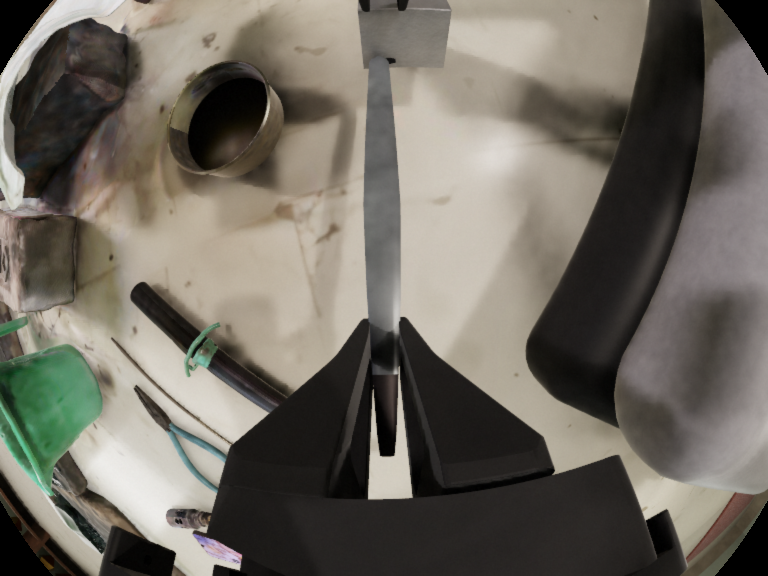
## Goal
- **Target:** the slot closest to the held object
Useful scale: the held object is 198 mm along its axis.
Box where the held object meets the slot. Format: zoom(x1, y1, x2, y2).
zoom(340, 30, 440, 130)
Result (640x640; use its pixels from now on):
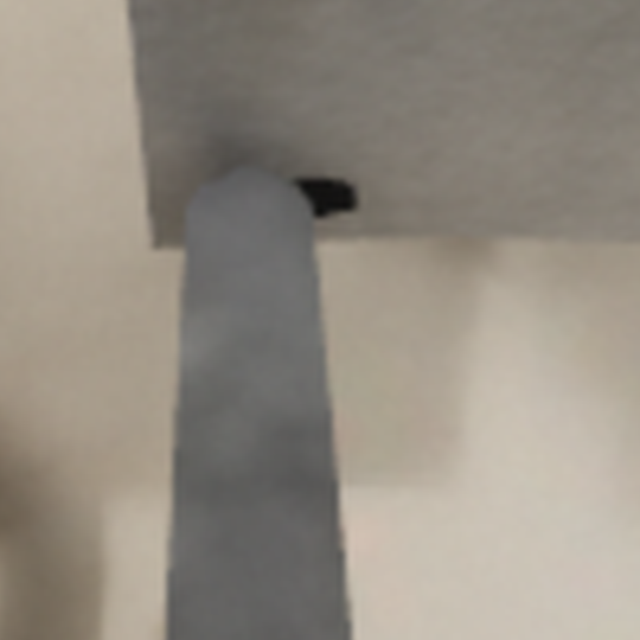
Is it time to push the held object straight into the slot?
Not yet. Swing the held object's rear end 2° towards the camera, pivoting on its leading end. Shift the held object 4 mm right and 3 mm away from the camera. Then guide it straight in.
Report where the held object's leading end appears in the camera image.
[248, 182]
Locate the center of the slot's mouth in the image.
[288, 198]
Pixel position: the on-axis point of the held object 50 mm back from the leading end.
[257, 543]
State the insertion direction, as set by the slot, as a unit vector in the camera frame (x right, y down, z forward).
[-0.03, -0.97, 0.23]
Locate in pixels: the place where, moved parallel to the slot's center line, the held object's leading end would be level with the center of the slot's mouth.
[248, 176]
